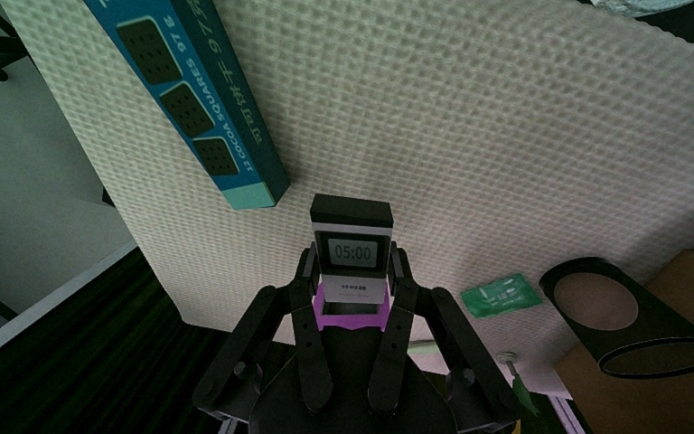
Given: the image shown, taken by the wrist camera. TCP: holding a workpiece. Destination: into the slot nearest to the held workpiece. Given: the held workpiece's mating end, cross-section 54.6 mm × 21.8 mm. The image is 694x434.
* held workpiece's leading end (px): (354, 292)
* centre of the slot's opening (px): (349, 303)
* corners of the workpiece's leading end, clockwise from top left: (328, 282), (381, 284), (383, 304), (325, 302)
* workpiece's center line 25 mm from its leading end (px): (355, 276)
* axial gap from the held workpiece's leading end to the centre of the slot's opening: 28 mm
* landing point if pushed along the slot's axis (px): (359, 308)
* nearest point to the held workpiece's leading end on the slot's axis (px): (344, 287)
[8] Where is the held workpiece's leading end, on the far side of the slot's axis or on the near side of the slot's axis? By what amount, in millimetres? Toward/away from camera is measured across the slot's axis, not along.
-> 10 mm to the near side
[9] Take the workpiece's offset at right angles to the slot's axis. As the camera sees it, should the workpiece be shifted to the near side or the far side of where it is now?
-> the far side
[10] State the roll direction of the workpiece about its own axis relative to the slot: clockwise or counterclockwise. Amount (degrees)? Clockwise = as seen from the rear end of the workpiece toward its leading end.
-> 2° counterclockwise
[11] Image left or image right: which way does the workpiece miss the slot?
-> Image right
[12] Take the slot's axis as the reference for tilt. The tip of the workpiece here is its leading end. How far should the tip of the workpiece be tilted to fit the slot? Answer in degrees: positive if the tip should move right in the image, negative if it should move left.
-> +11°
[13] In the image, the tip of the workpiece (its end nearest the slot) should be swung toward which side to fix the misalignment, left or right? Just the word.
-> right
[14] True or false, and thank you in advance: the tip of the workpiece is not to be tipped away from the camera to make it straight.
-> True
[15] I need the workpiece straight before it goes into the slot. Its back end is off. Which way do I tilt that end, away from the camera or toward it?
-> Away from the camera.
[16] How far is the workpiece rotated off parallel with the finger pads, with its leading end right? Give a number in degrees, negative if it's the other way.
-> -2
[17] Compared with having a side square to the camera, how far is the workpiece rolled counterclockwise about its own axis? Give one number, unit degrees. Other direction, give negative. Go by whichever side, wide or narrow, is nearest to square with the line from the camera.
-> 1
